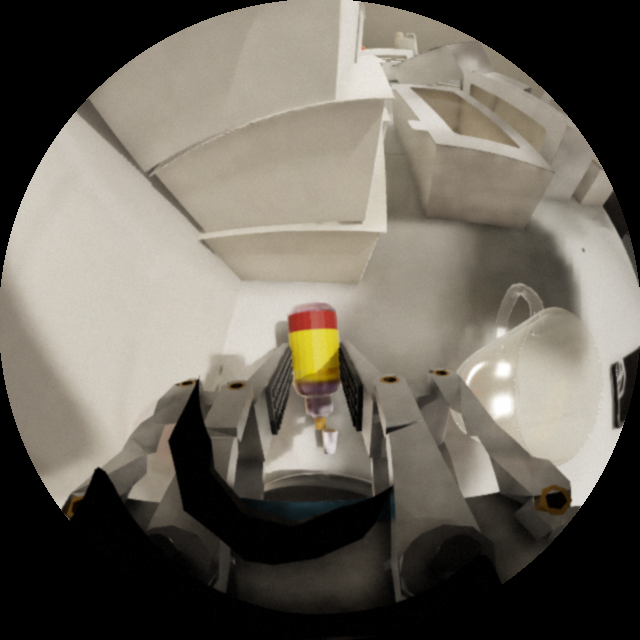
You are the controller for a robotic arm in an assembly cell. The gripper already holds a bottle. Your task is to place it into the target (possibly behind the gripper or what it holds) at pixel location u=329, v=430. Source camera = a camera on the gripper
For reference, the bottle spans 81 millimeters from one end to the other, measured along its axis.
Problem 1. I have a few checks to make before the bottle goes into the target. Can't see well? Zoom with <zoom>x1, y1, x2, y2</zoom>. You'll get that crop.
<zoom>270, 370, 370, 470</zoom>
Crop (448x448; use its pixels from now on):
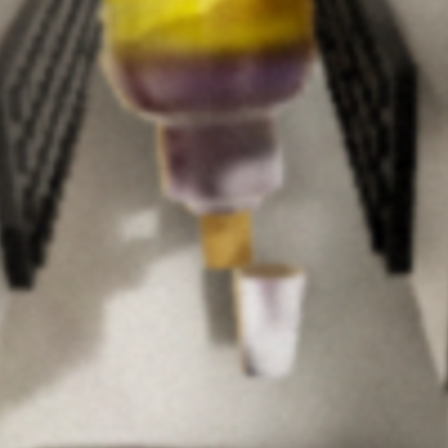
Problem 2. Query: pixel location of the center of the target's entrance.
(268, 271)
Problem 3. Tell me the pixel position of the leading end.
(228, 260)
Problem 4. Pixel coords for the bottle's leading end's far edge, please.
(229, 253)
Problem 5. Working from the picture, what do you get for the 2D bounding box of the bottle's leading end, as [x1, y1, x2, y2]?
[203, 253, 253, 268]
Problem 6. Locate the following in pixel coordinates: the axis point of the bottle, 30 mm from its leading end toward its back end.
(212, 63)
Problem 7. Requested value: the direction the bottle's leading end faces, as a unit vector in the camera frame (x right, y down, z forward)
[0.08, 0.98, -0.18]
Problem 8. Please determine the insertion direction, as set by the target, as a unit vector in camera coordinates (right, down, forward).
[-0.01, 0.97, -0.25]
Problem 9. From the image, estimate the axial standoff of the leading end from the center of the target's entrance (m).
0.002 m
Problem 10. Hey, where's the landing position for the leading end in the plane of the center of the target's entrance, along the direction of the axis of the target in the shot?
(228, 276)
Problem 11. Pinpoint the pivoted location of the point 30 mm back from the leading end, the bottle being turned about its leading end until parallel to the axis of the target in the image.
(231, 62)
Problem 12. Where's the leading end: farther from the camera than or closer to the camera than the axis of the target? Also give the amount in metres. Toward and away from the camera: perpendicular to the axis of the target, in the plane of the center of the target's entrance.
Hard to tell from this view: somewhere between 0.011 m closer and 0.002 m farther. I'd look again from closer, or from another side.
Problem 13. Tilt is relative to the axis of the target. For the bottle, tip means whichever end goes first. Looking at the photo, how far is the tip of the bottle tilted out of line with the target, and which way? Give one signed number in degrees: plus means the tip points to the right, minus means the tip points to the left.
5°
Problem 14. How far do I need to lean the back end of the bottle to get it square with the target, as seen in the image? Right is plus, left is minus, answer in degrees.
5°
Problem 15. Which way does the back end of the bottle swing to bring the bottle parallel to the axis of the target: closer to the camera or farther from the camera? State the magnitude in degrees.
farther, 5°
